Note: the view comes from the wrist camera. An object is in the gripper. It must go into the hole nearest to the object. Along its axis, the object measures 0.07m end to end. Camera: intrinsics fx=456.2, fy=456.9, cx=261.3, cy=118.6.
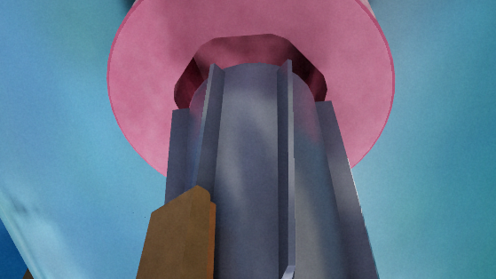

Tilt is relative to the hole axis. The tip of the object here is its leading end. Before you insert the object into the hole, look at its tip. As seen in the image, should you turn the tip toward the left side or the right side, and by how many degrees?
The right side, 5.4 degrees
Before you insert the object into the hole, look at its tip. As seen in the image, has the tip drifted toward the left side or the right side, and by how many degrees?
The left side, 5.4 degrees
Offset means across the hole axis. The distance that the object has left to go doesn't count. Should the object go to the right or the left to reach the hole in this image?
The left
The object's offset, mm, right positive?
1 mm
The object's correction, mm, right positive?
-1 mm
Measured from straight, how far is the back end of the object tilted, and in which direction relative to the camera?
8.0°, away from the camera
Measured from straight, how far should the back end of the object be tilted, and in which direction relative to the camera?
8.0°, toward the camera
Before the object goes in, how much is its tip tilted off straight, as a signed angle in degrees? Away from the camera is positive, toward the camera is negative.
-8.0°
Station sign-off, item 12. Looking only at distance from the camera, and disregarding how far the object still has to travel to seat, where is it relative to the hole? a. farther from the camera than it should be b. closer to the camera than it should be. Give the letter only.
b
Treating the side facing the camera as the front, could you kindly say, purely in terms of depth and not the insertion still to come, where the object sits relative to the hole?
In front of it
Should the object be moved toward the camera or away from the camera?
away from the camera
